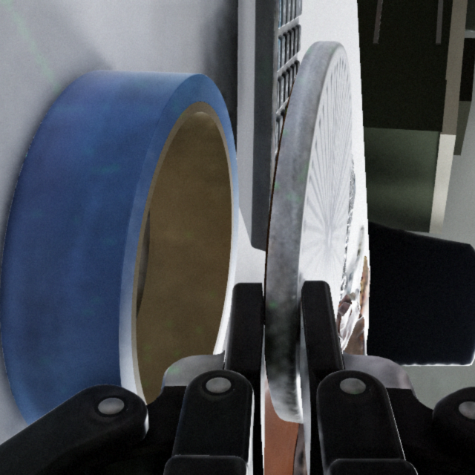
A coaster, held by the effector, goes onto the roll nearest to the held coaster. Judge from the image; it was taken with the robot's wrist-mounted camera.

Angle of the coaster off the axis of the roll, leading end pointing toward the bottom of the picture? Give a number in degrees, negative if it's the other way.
0

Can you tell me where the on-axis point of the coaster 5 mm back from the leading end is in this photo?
(319, 233)

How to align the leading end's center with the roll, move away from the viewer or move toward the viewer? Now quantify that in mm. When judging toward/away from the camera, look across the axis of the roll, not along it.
Toward, 26.5 mm

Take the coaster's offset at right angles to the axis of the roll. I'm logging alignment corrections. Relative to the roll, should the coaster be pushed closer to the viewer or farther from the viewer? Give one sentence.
It should be pushed closer to the viewer.

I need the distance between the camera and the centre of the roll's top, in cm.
18.2 cm

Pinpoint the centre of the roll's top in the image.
(192, 267)

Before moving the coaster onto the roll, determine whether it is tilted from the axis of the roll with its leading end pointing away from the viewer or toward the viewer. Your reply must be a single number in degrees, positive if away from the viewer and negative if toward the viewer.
0

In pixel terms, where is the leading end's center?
(301, 231)

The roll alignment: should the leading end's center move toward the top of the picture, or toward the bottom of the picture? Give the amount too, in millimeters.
Down, 12.5 mm

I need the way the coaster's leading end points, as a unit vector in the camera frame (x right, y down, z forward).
[-0.95, -0.09, 0.29]

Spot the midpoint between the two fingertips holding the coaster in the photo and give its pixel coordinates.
(280, 316)

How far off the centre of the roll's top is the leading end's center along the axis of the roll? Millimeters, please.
22.6 mm

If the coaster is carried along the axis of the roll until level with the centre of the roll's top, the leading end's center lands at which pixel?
(223, 224)

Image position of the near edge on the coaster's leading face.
(265, 220)

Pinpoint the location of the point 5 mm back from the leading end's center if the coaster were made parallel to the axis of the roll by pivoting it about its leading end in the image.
(319, 233)
